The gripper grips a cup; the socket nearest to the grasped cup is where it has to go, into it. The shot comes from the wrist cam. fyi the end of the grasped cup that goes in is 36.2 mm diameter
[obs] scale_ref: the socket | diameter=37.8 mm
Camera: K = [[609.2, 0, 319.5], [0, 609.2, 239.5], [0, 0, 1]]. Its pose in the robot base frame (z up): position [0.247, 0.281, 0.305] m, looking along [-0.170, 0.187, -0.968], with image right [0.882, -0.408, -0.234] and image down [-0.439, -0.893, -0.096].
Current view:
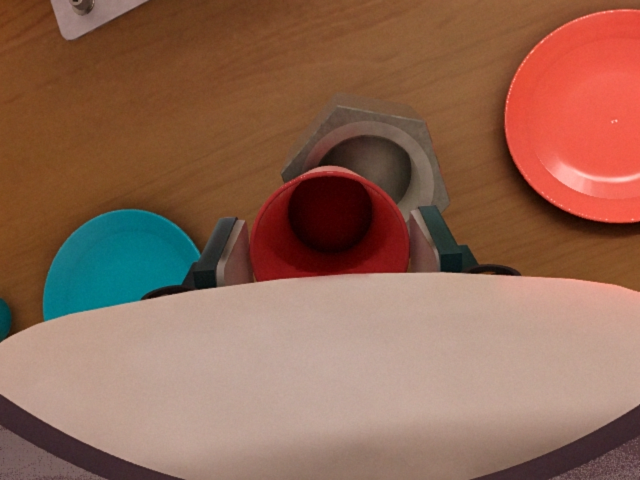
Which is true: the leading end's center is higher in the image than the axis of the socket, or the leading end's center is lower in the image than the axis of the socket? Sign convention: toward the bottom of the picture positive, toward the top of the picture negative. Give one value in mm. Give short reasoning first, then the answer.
Leading end at (330, 210), socket at (366, 188)
Gap along the axis ≈ 6.8 mm
Pushed straight in, it lands at (330, 205)
Its miss has a component of 16.8 px toward the bottom of the picture
Scale that way ≈ 2.75 px/mm
Offset = 16.8 / 2.75 = 6.1 mm
So: +6.1

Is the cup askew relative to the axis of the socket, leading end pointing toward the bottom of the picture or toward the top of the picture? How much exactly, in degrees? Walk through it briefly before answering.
Leading end at (330, 210)
50 mm back along its center line: (329, 248)
If it were straight, that would be at (329, 262)
The difference has a component of 14.5 px toward the top of the picture
At about 3.54 px/mm, that's 14.5 / 3.54 = 4.1 mm
Its back end leans asin(4.1 / 50) = 5° that way, so its leading end points toward the bottom of the picture
So: 5° down

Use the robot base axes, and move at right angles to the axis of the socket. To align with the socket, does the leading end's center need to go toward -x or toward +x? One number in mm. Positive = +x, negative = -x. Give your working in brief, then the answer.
Move to the right ≈ 12.6 mm, along [0.88, -0.42, -0.21]
Move toward the bottom of the picture ≈ -6.1 mm, along [-0.47, -0.78, -0.40]
x: 12.6 × 0.88 + -6.1 × -0.47 = 14.0 mm
So: +14.0

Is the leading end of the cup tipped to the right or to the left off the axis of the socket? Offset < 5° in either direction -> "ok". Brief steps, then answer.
Leading end at (330, 210)
50 mm back along its center line: (329, 248)
If it were straight, that would be at (329, 262)
The difference has a component of 0.5 px to the right
At about 3.78 px/mm, that's 0.5 / 3.78 = 0.1 mm
Its back end leans asin(0.1 / 50) = 0° that way
So: ok

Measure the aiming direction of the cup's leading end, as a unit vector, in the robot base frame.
[-0.04, 0.39, -0.92]

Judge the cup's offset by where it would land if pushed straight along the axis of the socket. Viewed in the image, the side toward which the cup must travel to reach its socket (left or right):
Right

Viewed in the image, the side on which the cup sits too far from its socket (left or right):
Left

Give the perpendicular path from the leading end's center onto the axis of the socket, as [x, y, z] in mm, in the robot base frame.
[14.0, -0.5, -0.2]

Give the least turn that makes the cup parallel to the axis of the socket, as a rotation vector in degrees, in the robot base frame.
[4, -2, -1]

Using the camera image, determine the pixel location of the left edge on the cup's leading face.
(284, 210)

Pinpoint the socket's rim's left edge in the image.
(312, 188)

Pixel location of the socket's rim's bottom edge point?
(365, 239)

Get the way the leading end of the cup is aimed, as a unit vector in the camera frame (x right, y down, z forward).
[0.02, -0.24, 0.97]

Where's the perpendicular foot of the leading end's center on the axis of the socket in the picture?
(367, 193)
